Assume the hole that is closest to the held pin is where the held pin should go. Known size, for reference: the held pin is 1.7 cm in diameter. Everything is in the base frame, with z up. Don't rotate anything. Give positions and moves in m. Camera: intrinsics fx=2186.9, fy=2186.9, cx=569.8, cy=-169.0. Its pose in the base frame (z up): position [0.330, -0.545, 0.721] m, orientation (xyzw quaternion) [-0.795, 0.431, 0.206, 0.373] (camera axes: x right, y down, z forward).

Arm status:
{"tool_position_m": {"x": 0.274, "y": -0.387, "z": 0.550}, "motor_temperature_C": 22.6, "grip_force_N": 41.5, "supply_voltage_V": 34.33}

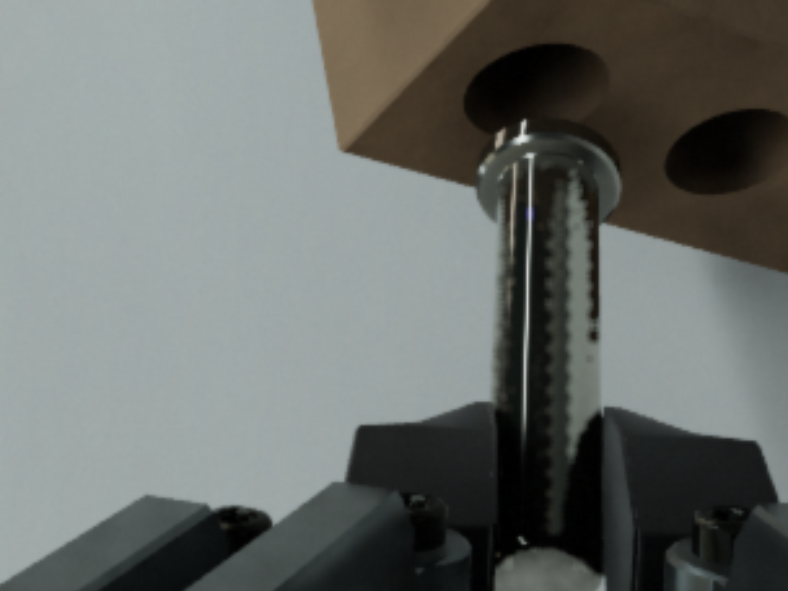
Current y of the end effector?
-0.387 m

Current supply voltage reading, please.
34.33 V

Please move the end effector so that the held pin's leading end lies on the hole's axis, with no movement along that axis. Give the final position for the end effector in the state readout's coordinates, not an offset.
{"x": 0.276, "y": -0.388, "z": 0.551}
